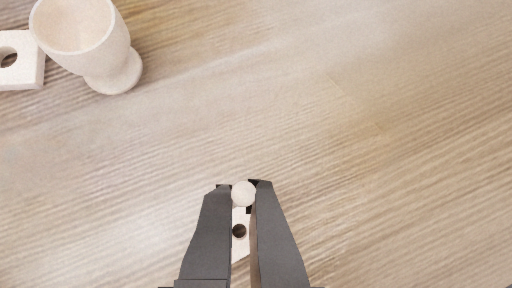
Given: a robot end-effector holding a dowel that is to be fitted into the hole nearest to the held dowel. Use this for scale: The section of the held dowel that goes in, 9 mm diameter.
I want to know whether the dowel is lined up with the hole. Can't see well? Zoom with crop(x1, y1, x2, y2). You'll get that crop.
crop(190, 150, 310, 270)
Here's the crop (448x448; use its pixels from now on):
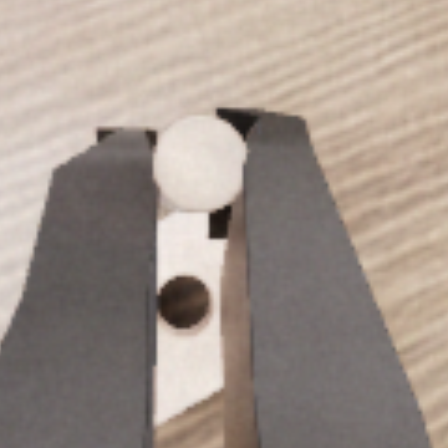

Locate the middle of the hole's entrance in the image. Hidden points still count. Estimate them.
(184, 305)

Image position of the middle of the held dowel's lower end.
(183, 179)

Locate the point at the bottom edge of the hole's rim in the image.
(184, 337)

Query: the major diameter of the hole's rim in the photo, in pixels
63

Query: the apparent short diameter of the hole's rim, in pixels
59

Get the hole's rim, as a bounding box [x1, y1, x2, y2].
[154, 274, 214, 337]

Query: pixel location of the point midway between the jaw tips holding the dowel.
(193, 186)

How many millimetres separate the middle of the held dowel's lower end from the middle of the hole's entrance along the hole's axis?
Can't tell exactly from nearly end-on: roughly 28 to 48 mm. A look from the side would help.

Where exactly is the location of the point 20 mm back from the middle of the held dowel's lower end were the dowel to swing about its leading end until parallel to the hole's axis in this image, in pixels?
(186, 169)

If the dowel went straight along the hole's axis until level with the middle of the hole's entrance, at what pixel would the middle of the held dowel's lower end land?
(179, 191)

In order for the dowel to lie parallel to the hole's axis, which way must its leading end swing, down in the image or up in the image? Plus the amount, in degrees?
0.9° down

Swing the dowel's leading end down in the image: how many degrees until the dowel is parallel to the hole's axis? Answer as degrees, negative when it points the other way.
0.9

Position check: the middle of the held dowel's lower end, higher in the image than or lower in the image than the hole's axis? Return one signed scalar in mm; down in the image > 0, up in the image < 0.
-19

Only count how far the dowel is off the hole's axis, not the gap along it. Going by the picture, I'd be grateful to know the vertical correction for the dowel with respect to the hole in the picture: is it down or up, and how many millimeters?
Down, 19 mm
